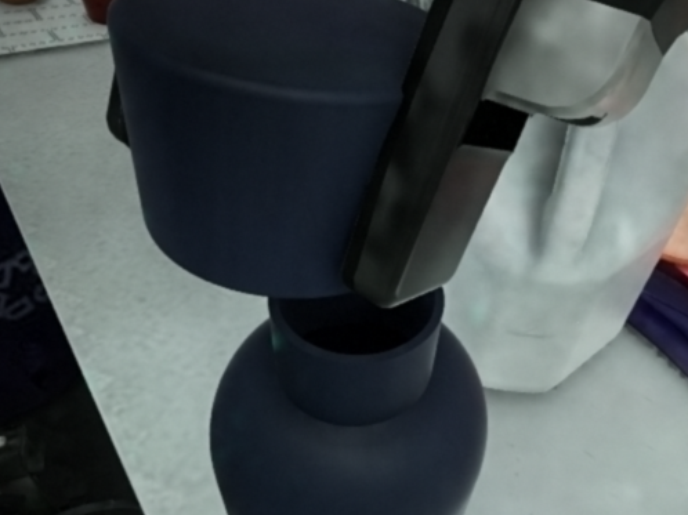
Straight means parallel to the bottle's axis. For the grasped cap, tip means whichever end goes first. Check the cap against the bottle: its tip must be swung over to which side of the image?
Right
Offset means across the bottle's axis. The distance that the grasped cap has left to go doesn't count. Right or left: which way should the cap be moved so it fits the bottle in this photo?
right
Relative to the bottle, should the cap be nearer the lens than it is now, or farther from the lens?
Farther
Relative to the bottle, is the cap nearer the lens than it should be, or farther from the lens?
Nearer
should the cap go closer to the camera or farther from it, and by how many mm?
farther from the camera, 9.8 mm
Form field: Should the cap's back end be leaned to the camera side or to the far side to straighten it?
The back end should be leaned 2.0° to the camera side.
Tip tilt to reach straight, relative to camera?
2.0° away from the camera.
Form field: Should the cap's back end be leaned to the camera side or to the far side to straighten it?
The back end should be leaned 2.0° to the camera side.
